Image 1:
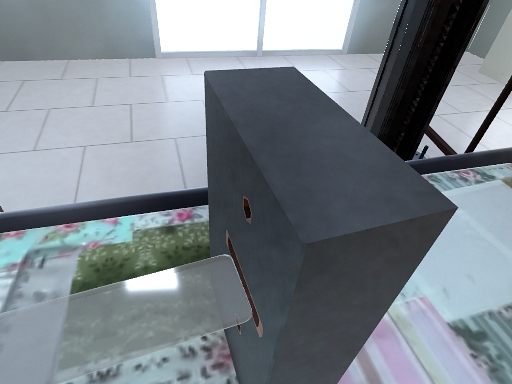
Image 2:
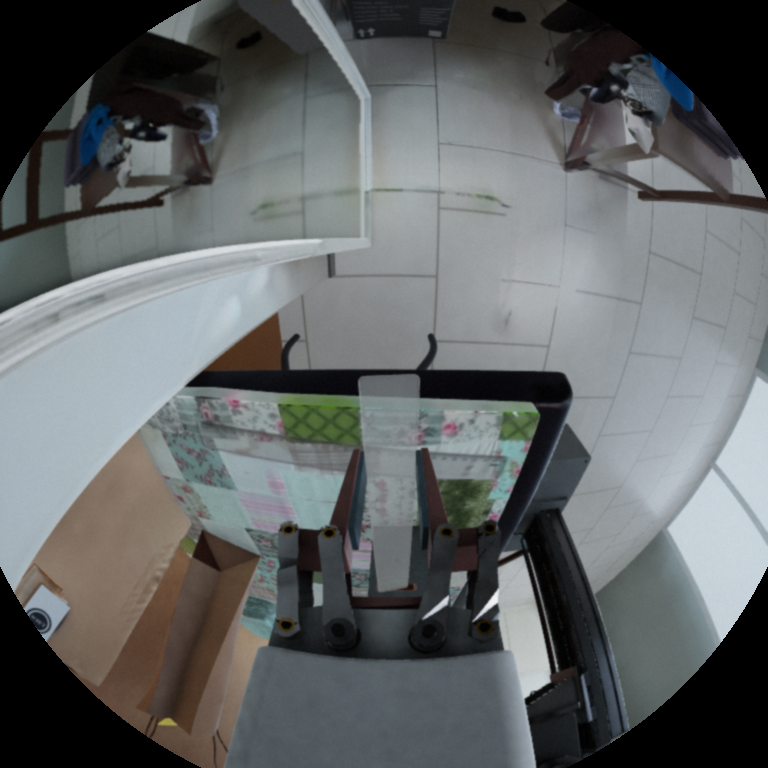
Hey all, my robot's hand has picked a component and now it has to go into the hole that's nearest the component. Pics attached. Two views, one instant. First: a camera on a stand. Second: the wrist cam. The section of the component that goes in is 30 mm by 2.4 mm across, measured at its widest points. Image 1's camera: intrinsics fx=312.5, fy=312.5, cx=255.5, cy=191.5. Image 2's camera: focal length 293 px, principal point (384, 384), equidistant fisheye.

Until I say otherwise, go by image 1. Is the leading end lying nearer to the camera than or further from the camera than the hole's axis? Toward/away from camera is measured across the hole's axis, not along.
Nearer
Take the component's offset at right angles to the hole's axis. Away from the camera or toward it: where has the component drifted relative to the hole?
Toward it
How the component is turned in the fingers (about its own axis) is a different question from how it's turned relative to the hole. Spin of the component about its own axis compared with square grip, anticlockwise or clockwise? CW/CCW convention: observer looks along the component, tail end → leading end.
Anticlockwise
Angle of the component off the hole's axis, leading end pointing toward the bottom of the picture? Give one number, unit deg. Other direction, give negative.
-2
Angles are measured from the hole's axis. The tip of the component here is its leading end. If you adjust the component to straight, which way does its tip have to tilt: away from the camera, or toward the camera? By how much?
Away from the camera, 5 degrees
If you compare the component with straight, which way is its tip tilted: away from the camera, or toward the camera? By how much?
Toward the camera, 5 degrees
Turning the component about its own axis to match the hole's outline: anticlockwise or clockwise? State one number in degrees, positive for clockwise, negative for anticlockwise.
13
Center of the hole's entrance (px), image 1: (241, 278)
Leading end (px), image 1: (241, 282)
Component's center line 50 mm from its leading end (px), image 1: (75, 330)
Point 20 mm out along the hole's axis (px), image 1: (182, 293)
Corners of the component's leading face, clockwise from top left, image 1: (230, 252), (254, 314), (255, 319), (231, 257)
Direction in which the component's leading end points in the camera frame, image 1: [0.95, -0.21, 0.23]
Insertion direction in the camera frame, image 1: [0.94, -0.16, 0.30]
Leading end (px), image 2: (393, 589)
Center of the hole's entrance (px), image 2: (396, 587)
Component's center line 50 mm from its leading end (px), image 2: (392, 565)
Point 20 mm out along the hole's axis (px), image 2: (396, 580)
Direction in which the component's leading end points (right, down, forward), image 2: [0.03, 0.92, 0.40]
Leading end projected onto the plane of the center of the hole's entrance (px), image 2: (393, 589)
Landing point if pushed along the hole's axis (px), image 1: (245, 281)
